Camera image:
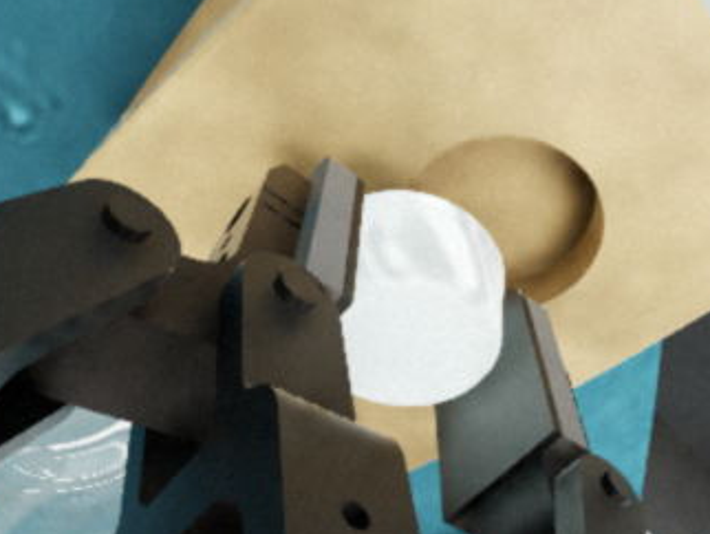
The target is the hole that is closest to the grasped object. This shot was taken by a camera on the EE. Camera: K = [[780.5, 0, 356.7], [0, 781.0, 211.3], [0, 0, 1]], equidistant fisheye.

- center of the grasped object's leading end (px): (406,270)
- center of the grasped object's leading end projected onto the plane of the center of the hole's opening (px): (410,228)
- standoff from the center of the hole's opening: 13 mm
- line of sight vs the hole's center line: 33.4°
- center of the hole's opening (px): (500,230)
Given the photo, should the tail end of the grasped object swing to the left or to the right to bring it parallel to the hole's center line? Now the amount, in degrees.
right, 3.9°
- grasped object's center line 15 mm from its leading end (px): (393,333)
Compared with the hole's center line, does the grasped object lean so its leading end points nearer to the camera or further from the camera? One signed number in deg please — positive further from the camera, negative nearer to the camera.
-3.3
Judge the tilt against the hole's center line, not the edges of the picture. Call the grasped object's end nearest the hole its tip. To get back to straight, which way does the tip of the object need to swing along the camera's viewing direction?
Away from the camera
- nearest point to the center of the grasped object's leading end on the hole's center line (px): (503,272)
